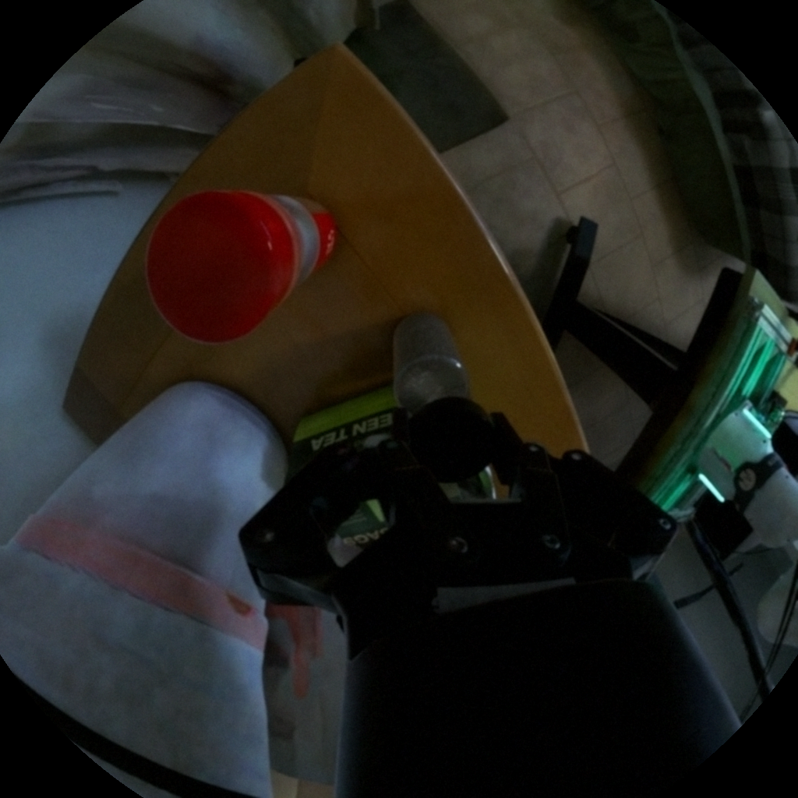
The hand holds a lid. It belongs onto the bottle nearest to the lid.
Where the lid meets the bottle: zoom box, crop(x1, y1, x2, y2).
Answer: crop(340, 340, 500, 500)
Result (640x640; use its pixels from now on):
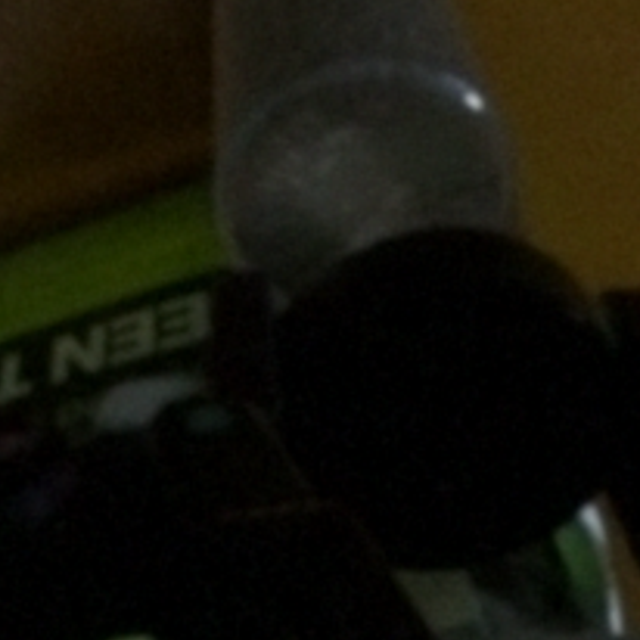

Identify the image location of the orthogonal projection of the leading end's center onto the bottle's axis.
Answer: (393, 316)

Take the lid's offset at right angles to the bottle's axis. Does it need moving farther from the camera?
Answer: No.

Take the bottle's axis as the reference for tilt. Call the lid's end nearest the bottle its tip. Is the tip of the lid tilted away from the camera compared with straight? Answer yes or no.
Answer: yes

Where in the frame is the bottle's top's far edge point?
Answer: (395, 315)

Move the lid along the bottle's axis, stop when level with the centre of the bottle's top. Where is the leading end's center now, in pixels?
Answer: (412, 272)

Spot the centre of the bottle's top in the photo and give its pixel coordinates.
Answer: (372, 210)

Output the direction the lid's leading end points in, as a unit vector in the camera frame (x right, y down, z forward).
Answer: [0.01, -0.49, 0.87]

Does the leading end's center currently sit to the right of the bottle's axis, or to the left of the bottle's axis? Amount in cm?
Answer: 0.37 cm right

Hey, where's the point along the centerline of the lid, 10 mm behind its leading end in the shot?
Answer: (447, 429)

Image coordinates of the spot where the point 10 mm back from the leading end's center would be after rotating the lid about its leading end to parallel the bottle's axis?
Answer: (448, 433)

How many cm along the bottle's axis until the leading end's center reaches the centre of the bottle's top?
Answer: 2.45 cm

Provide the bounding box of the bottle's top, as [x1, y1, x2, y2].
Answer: [237, 89, 504, 318]

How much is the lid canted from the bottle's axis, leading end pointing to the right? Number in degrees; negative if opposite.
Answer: 0

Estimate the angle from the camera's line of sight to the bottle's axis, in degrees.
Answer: 32

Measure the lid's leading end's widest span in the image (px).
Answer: 353

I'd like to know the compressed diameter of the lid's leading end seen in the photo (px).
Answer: 284

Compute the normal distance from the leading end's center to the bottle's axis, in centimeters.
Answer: 1.22
